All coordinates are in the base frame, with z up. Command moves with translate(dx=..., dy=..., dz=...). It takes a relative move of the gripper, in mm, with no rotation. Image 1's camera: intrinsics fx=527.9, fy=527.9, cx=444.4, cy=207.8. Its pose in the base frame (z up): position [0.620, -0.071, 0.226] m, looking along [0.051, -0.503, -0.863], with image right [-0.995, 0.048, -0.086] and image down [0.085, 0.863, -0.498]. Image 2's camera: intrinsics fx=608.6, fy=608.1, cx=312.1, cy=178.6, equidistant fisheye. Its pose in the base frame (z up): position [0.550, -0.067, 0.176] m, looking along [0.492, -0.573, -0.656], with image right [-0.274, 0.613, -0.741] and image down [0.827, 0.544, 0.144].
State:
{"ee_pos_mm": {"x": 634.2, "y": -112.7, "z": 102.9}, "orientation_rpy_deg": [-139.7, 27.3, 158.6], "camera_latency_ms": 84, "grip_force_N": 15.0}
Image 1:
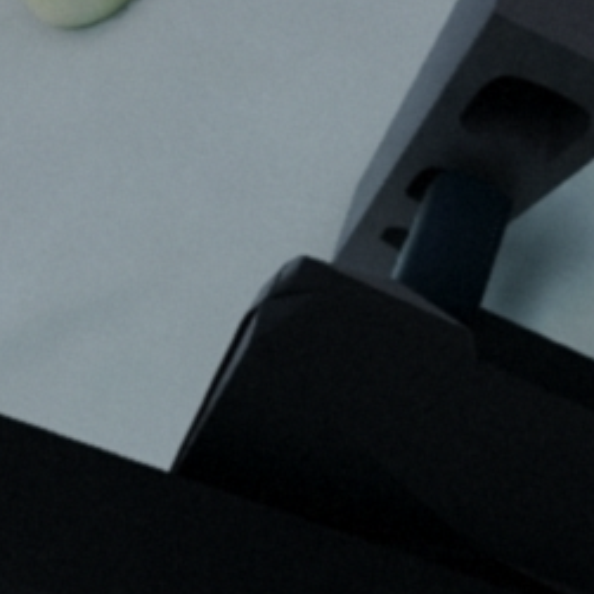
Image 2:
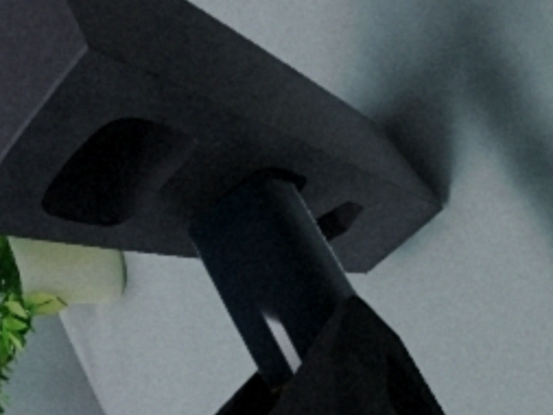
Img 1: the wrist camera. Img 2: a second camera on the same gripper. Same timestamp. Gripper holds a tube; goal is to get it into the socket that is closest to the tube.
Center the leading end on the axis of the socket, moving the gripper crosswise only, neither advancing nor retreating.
translate(dx=5.7, dy=-1.5, dz=-7.2)
